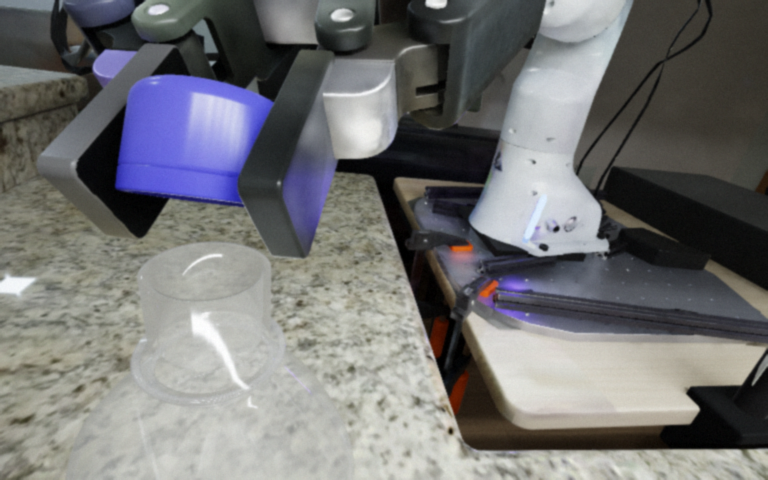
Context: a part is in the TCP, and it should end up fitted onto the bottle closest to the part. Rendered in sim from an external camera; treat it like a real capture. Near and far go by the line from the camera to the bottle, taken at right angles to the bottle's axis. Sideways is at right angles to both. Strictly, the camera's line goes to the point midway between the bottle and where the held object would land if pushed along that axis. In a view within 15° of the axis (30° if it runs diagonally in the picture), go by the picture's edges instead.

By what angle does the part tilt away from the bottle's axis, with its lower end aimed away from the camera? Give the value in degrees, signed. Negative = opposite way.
-24
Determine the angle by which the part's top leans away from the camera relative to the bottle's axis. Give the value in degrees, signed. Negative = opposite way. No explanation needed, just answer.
24
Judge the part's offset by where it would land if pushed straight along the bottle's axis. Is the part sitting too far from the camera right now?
Yes
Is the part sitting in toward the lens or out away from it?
out
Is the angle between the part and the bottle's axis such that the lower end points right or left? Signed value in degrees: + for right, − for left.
-9
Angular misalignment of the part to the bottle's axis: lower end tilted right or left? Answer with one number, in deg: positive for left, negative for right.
9
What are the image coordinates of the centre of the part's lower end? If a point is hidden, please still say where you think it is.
[206, 201]
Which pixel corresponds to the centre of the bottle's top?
[208, 269]
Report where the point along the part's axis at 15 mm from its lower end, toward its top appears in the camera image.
[214, 124]
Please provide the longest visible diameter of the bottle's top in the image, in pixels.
135 px
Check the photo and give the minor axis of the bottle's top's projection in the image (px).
64 px
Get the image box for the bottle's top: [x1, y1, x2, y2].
[137, 241, 271, 305]
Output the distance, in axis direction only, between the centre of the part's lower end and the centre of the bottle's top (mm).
14.5 mm
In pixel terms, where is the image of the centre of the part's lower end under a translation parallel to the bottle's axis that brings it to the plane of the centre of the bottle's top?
[210, 265]
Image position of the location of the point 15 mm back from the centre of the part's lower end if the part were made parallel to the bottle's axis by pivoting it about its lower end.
[202, 123]
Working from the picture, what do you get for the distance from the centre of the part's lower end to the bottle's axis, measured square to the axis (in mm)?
1.7 mm
